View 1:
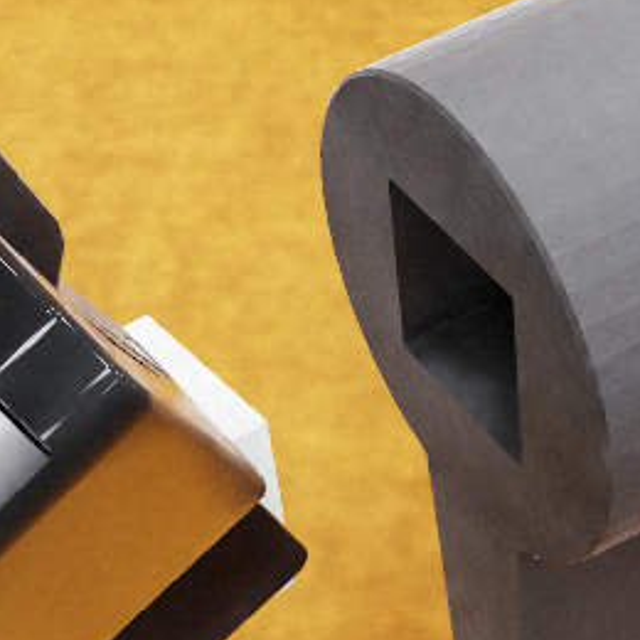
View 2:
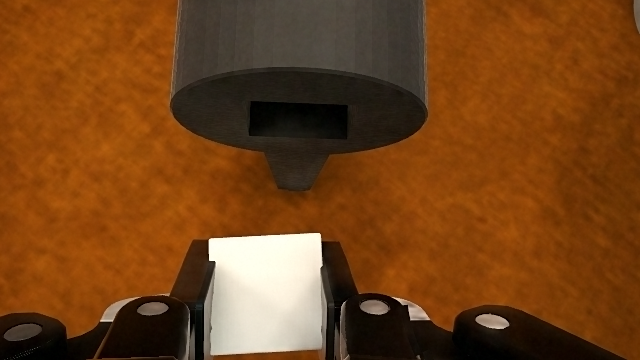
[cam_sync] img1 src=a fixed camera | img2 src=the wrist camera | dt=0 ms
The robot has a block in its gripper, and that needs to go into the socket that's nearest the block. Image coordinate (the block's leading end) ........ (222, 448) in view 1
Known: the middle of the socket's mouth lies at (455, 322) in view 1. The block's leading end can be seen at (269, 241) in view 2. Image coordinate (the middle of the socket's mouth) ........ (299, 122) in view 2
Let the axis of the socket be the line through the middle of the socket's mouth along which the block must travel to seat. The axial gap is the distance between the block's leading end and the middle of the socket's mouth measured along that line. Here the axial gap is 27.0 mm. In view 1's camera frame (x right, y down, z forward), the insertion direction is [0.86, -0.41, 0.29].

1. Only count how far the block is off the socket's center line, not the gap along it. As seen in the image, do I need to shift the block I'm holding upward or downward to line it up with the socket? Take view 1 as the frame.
upward

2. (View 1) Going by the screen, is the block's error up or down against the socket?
The error is down on the screen.

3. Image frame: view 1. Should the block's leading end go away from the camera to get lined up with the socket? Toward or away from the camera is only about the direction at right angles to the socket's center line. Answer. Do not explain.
no

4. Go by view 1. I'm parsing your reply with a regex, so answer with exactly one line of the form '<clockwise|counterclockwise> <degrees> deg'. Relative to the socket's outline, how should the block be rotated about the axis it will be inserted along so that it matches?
clockwise 3 deg

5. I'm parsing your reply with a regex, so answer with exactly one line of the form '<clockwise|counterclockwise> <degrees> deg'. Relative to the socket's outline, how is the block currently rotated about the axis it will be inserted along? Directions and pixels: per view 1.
counterclockwise 3 deg

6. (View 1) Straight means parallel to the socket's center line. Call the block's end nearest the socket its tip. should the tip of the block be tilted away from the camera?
no

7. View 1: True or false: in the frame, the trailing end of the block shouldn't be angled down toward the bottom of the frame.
True

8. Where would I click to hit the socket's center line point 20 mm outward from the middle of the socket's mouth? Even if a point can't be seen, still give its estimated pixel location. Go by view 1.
(297, 396)

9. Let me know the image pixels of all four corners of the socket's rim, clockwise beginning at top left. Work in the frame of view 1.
(387, 176), (512, 297), (522, 469), (403, 345)

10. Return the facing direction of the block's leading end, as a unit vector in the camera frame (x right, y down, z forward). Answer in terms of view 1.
[0.82, -0.46, 0.34]

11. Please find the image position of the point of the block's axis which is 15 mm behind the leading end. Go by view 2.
(271, 306)

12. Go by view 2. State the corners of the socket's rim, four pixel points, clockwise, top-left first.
(241, 100), (359, 105), (347, 139), (249, 136)

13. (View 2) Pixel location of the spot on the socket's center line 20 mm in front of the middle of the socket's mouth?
(297, 206)

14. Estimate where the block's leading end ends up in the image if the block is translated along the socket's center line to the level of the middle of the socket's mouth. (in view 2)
(273, 132)

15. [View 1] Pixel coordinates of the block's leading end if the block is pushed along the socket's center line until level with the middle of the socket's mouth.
(430, 351)
